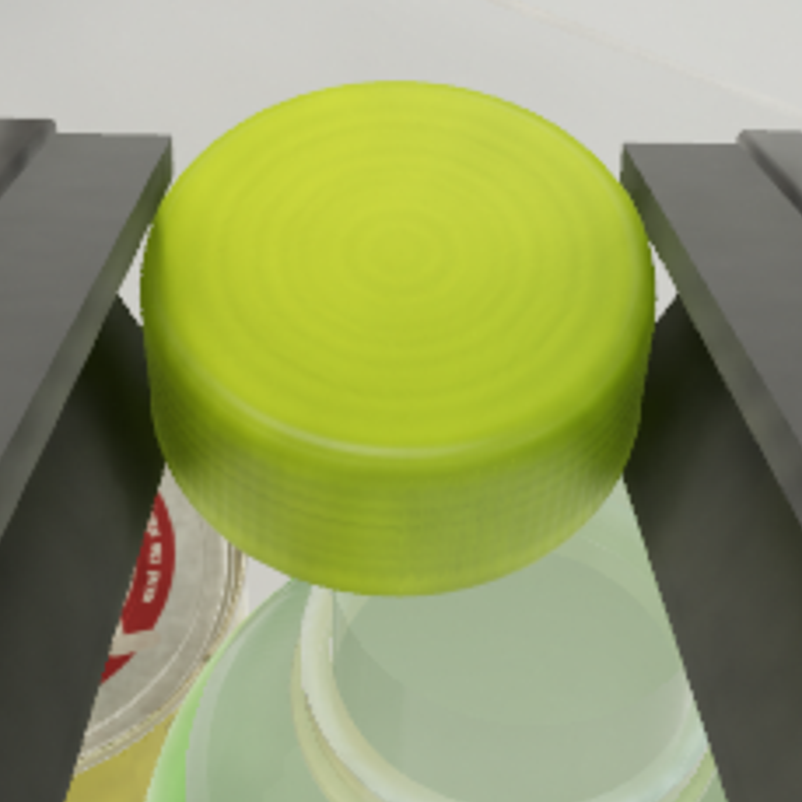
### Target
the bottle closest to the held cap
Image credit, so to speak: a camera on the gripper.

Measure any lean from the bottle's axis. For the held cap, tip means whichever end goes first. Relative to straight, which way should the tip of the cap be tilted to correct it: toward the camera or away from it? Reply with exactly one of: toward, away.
toward

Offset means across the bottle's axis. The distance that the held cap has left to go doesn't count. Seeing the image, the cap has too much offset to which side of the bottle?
The left

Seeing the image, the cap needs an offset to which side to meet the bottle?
The right

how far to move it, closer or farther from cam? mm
closer, 4.4 mm
